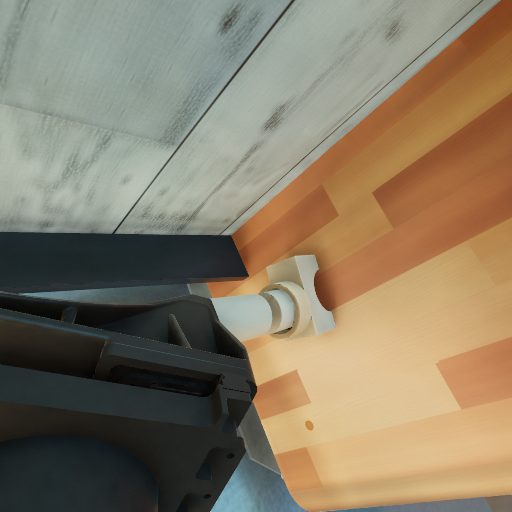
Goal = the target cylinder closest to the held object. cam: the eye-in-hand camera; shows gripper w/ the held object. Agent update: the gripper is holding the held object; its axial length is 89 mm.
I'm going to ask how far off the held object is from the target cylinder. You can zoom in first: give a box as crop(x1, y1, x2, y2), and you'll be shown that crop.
crop(190, 270, 290, 370)
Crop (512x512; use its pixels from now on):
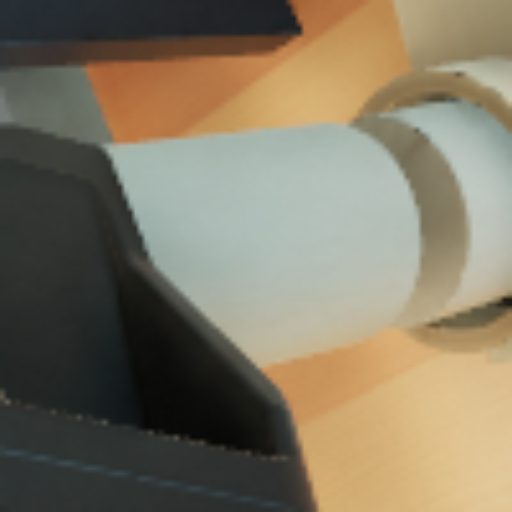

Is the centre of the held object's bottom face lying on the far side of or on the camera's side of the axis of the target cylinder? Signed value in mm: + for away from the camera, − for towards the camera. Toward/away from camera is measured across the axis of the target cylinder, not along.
0.5

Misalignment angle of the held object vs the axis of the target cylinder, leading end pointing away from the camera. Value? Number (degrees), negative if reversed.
1.1

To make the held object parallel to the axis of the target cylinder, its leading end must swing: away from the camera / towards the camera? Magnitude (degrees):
towards, 1.1°

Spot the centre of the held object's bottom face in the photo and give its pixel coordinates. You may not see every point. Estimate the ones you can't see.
(335, 232)

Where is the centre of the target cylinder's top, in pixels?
(384, 221)

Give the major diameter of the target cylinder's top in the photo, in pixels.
217 px

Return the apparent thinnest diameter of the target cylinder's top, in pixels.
160 px

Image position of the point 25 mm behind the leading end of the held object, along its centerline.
(201, 256)

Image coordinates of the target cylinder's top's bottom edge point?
(411, 328)

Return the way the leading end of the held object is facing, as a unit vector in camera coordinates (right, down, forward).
[0.65, 0.01, 0.76]

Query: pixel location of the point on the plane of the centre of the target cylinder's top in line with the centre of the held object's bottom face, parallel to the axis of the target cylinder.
(380, 220)

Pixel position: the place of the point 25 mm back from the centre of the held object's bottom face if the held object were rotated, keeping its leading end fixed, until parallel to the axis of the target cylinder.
(200, 267)
